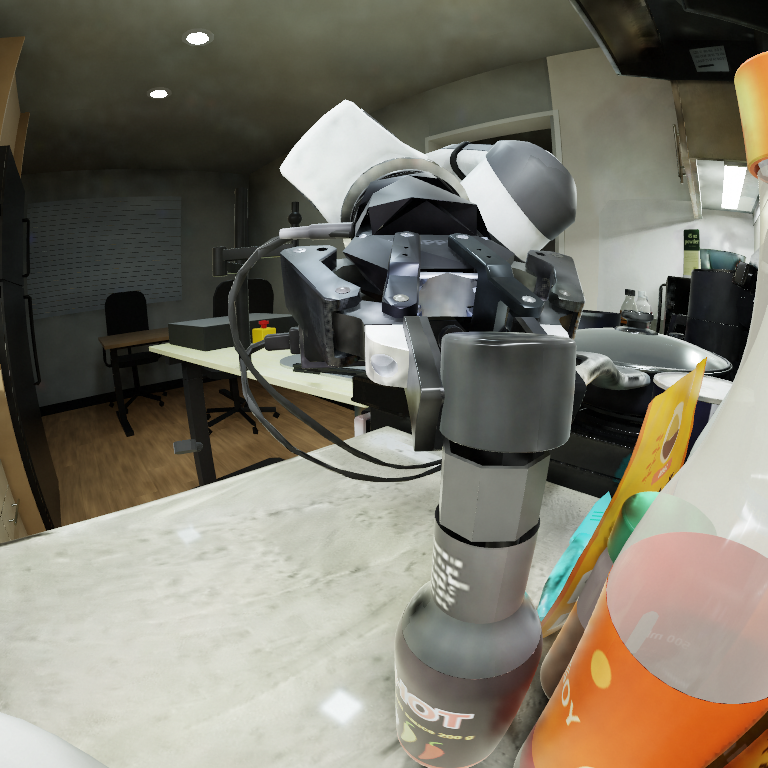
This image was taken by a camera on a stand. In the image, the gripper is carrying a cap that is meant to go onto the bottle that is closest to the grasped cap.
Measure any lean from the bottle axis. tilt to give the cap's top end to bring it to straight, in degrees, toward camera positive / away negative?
+3°

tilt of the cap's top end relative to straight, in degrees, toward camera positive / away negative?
-3°

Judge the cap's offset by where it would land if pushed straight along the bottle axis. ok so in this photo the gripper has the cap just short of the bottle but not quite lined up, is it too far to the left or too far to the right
too far to the right

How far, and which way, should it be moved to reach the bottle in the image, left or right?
1.9 mm left

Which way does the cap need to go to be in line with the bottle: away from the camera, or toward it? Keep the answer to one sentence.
It needs to go toward the camera.
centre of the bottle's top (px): (495, 445)
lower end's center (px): (504, 431)
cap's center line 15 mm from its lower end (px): (507, 373)
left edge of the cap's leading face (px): (439, 426)
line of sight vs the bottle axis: 67°
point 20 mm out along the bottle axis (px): (502, 368)
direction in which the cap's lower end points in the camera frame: [0.01, 0.98, 0.19]
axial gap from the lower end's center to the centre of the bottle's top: 3.4 mm
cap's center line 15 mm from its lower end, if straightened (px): (509, 373)
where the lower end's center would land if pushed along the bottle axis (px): (502, 443)
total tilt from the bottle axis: 4°
